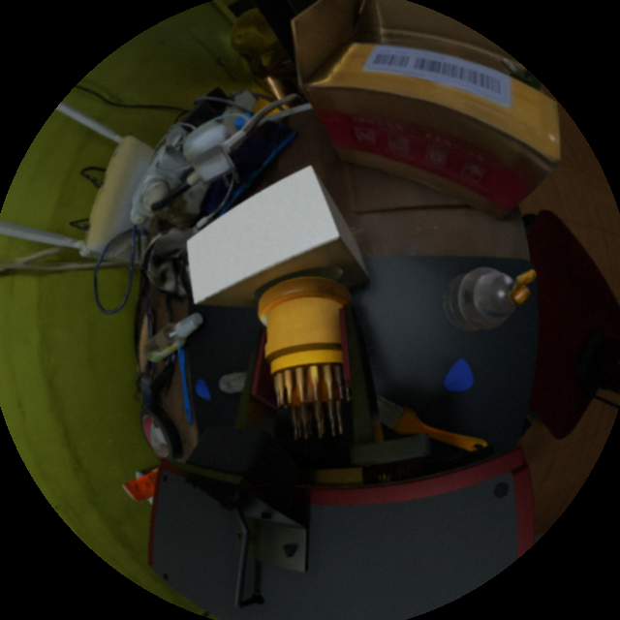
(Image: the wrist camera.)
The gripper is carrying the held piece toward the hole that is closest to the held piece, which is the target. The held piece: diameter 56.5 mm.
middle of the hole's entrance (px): (297, 286)
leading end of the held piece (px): (304, 302)
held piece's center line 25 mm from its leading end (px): (308, 340)
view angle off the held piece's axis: 59°
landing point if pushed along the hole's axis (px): (299, 285)
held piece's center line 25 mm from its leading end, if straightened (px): (315, 341)
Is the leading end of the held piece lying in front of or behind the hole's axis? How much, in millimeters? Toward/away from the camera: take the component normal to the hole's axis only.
Can't tell exactly from this view: somewhere between 8.0 mm in front and 3.0 mm behind. I'd look again from closer, or from another side.
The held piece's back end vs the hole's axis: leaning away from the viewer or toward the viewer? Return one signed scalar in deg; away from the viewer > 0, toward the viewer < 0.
-21
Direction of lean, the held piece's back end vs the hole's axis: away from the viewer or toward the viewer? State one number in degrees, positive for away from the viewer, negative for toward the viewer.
-21
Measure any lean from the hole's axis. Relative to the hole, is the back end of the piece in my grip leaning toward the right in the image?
No
